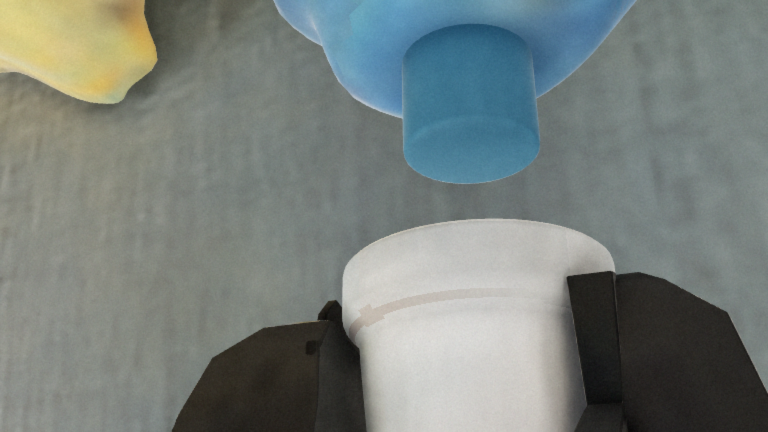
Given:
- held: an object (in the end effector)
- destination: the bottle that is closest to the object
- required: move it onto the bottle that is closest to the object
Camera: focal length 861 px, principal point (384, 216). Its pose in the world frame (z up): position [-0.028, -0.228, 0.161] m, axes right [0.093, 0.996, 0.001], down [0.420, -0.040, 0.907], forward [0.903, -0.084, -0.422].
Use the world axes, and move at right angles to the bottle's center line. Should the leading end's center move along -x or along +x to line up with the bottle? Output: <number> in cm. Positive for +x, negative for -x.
1.0
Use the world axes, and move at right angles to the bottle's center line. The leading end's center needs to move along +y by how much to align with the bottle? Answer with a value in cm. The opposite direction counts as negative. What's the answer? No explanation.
0.0
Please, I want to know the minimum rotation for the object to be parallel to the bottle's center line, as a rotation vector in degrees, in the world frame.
[0, 0, 0]
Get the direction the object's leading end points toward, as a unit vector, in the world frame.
[0.00, -0.01, -1.00]
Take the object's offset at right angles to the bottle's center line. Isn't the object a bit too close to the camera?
Yes
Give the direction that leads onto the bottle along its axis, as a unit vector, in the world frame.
[0.00, 0.00, -1.00]
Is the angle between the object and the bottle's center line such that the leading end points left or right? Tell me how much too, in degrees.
0°
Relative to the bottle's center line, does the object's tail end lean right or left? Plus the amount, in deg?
0°
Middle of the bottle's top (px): (471, 154)
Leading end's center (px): (476, 271)
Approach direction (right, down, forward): [0.00, -0.91, 0.42]
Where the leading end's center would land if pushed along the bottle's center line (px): (468, 106)
